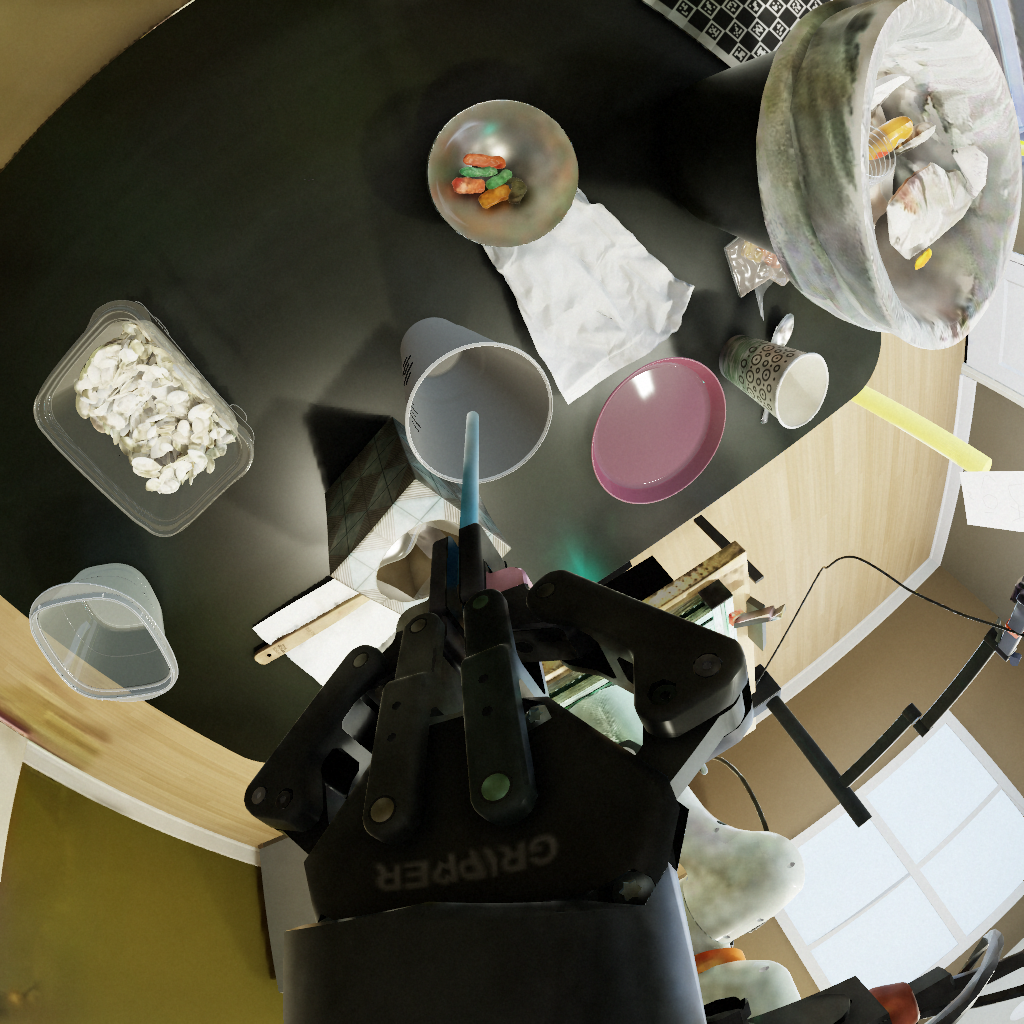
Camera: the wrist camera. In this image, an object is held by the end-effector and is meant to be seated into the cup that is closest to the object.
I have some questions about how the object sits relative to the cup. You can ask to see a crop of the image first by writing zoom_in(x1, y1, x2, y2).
zoom_in(290, 240, 600, 550)
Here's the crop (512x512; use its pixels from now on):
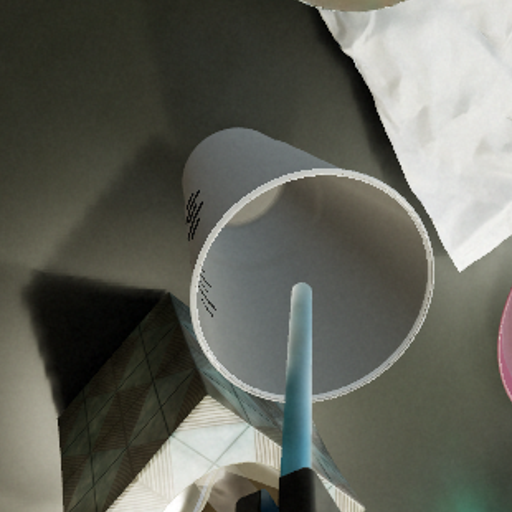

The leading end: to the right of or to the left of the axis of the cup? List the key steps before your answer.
Leading end at (302, 291), cup at (317, 292)
Gap along the axis ≈ 20.0 mm
Pushed straight in, it lands at (288, 270)
Its miss has a component of 28.6 px to the left
Scale that way ≈ 2.58 px/mm
Offset = 28.6 / 2.58 = 11.1 mm
Answer: Left

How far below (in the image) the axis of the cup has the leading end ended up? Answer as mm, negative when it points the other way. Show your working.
Leading end at (302, 291), cup at (317, 292)
Gap along the axis ≈ 20.0 mm
Pushed straight in, it lands at (288, 270)
Its miss has a component of 26.0 px toward the top of the picture
Scale that way ≈ 2.42 px/mm
Offset = 26.0 / 2.42 = 10.7 mm
Answer: -10.7

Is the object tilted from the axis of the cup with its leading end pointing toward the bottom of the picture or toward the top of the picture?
Down
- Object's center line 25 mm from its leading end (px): (300, 316)
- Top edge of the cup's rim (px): (314, 175)
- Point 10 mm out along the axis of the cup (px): (324, 303)
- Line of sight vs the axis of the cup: 28°
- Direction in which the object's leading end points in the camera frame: [-0.06, -0.50, 0.87]
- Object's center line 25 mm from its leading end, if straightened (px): (321, 319)
